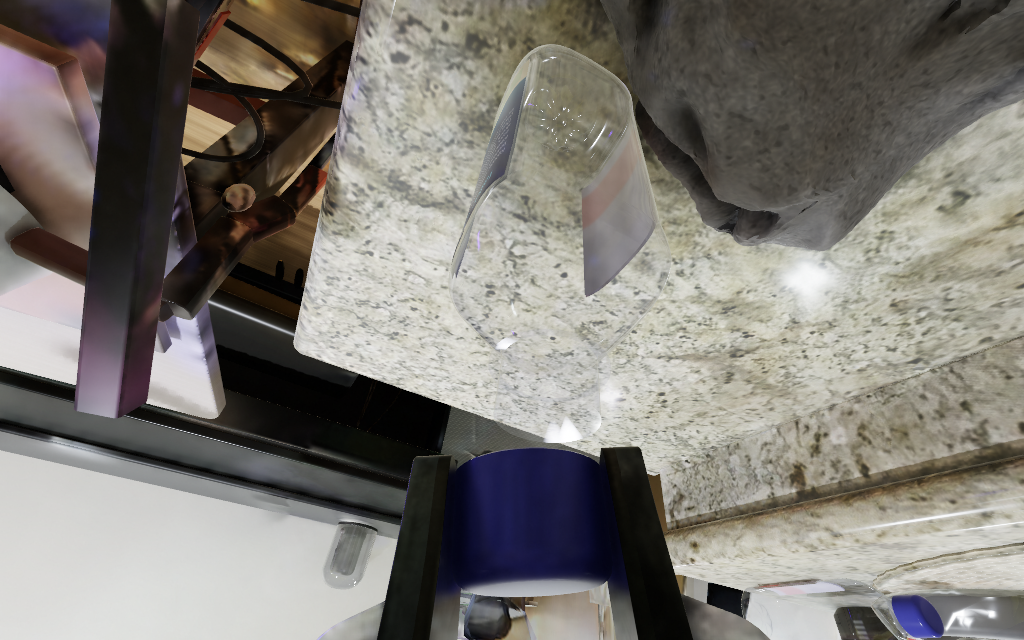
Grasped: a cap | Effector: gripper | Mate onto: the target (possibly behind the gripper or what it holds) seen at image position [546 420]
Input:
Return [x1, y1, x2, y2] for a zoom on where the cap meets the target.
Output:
[330, 290, 660, 620]
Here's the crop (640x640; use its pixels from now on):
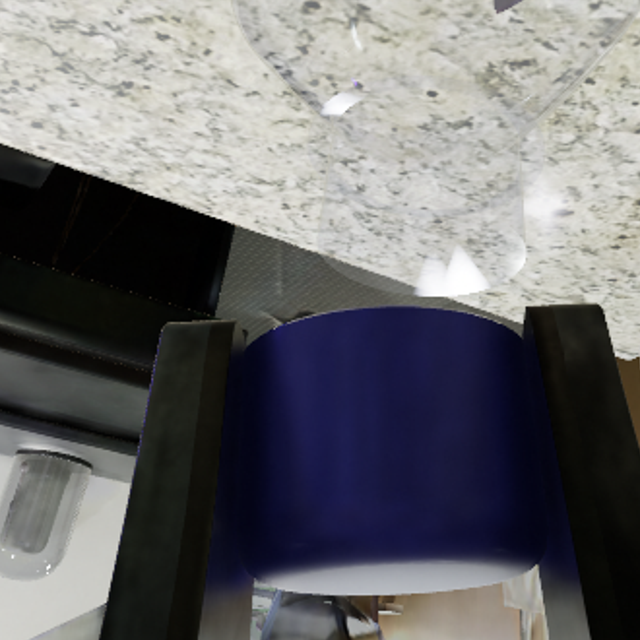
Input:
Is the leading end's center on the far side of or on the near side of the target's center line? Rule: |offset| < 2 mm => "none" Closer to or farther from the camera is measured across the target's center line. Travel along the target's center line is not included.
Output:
none
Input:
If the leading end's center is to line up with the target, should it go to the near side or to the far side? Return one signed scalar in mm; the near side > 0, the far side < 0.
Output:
-1.1
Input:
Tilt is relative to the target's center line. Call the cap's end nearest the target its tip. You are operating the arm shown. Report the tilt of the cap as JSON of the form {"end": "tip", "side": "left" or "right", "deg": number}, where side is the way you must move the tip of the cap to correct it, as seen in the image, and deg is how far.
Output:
{"end": "tip", "side": "right", "deg": 8}
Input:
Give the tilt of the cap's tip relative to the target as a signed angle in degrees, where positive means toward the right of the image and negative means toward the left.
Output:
-8°
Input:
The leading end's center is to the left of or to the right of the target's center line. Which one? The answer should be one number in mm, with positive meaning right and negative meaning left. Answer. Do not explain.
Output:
-3.4
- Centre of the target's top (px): (419, 252)
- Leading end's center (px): (382, 360)
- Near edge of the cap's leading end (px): (384, 303)
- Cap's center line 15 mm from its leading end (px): (391, 517)
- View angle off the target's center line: 63 deg
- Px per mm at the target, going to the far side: 3.8
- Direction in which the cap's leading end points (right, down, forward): [-0.03, -0.76, 0.65]
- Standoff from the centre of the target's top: 13.8 mm
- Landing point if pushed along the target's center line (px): (391, 245)
